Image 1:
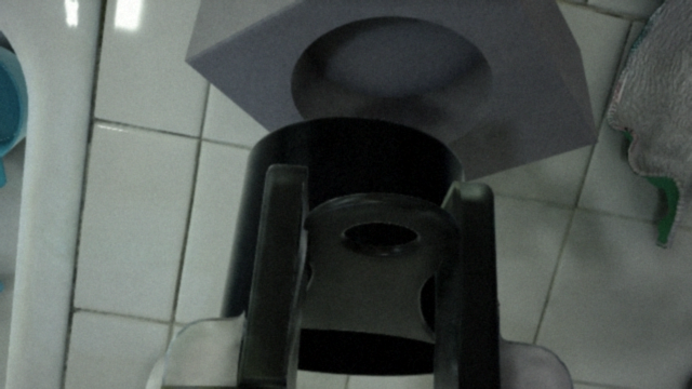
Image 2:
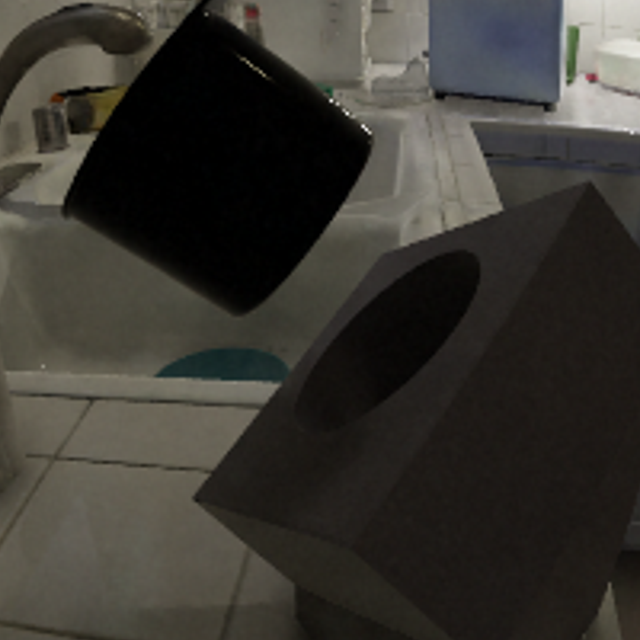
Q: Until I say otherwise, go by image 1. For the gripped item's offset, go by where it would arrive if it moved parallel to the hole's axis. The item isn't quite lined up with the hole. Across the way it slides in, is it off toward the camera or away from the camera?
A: toward
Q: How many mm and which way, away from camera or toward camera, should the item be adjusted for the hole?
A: 6.0 mm away from the camera.
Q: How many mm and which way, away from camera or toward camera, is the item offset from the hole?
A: 6.0 mm toward the camera.
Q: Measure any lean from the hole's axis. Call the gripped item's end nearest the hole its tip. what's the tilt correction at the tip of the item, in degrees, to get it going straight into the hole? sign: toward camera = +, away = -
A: -9°
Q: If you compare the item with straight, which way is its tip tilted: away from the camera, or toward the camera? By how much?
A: Toward the camera, 9 degrees
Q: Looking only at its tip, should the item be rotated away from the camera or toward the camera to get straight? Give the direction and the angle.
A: Away from the camera, 9°
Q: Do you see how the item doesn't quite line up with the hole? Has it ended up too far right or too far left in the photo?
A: It's ended up too far left.
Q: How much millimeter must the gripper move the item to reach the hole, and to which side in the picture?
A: 11.2 mm to the right
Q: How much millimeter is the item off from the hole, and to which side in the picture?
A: 11.2 mm to the left
